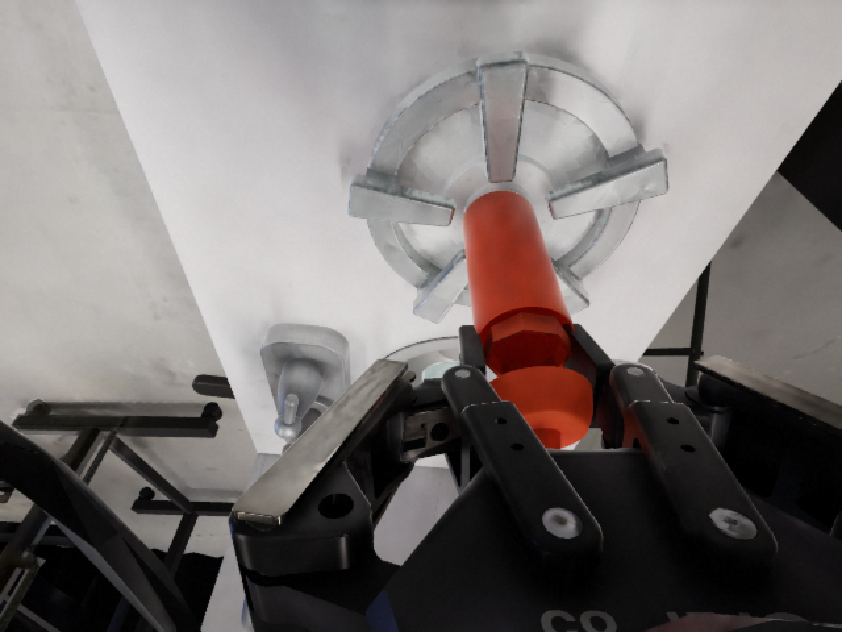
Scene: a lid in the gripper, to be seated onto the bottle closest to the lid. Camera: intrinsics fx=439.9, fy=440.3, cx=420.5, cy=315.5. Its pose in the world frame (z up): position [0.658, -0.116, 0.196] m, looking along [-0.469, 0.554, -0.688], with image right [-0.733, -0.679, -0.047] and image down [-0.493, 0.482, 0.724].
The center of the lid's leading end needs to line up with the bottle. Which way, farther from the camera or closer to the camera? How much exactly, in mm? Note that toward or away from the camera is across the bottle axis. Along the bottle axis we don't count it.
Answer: 0 mm
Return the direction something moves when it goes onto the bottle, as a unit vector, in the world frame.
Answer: [0.00, 0.00, -1.00]
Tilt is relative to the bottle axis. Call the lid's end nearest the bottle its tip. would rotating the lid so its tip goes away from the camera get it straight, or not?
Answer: yes
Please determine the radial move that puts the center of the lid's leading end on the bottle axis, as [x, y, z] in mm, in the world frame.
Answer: [-0.2, 0.2, 0.0]
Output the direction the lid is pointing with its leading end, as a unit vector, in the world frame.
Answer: [0.06, -0.03, -1.00]
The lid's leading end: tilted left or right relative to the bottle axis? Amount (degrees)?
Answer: Left, 1°
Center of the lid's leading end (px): (533, 396)
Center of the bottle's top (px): (527, 358)
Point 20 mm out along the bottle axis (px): (535, 409)
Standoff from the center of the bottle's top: 16 mm
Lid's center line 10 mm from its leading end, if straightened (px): (537, 424)
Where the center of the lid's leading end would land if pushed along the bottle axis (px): (527, 357)
